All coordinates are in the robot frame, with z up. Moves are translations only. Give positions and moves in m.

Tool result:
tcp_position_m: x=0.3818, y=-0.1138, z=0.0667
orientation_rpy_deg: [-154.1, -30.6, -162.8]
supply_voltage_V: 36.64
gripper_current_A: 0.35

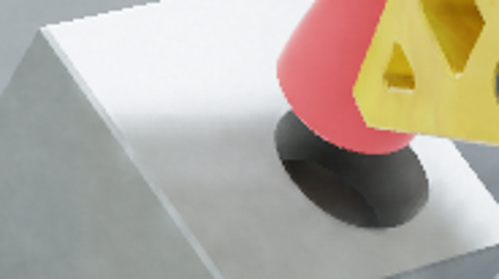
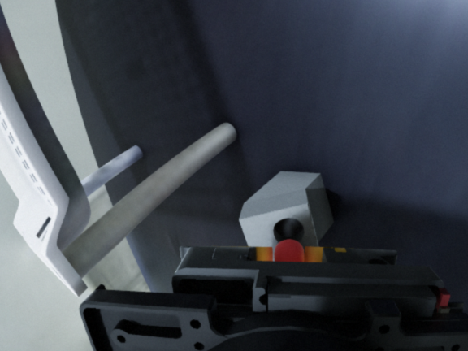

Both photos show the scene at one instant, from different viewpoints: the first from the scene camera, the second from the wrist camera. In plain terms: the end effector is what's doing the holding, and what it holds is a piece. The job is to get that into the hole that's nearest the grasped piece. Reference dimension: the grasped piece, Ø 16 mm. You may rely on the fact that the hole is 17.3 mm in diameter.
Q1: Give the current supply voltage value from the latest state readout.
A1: 36.64 V
